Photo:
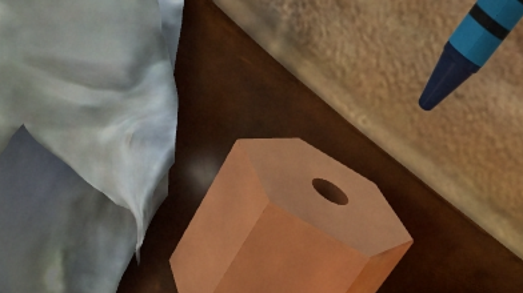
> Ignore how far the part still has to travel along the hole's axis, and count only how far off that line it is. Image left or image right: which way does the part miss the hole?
Image right
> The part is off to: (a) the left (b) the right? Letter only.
b
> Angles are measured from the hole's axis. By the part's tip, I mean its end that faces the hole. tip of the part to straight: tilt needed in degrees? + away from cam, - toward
-4°
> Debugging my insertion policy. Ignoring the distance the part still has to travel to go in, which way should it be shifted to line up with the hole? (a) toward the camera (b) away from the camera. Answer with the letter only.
b
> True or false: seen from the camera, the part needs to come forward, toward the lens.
False
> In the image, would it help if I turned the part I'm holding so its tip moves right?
Yes
